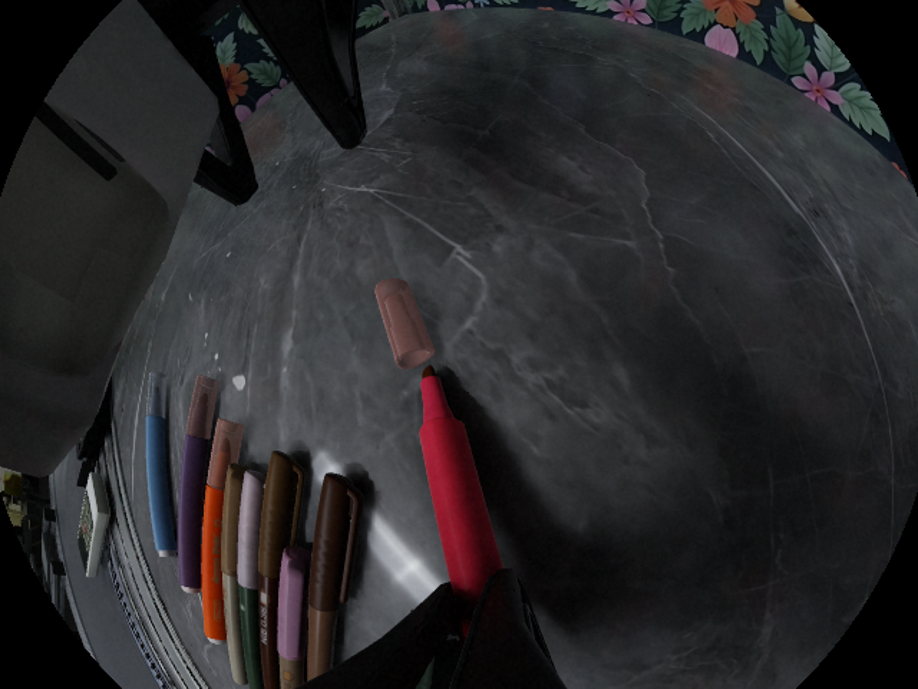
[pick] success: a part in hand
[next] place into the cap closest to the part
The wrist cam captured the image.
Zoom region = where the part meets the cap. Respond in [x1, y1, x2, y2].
[360, 310, 510, 460]
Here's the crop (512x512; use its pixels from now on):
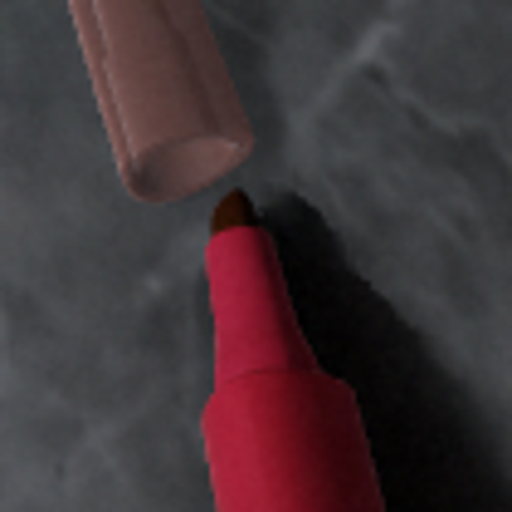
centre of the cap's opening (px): (185,167)
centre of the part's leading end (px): (231,190)
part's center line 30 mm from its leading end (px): (284,436)
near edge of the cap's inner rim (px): (177,146)
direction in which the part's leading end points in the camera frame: [-0.22, -0.74, 0.64]
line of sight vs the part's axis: 52°
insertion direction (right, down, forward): [-0.36, -0.83, 0.42]
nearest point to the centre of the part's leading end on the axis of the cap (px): (197,200)
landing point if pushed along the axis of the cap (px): (219,158)

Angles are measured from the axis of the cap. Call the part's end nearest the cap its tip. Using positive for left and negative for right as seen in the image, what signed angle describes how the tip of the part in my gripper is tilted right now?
-7°

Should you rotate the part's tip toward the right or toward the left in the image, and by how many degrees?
Toward the left, 7°

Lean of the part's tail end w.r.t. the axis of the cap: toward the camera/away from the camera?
toward
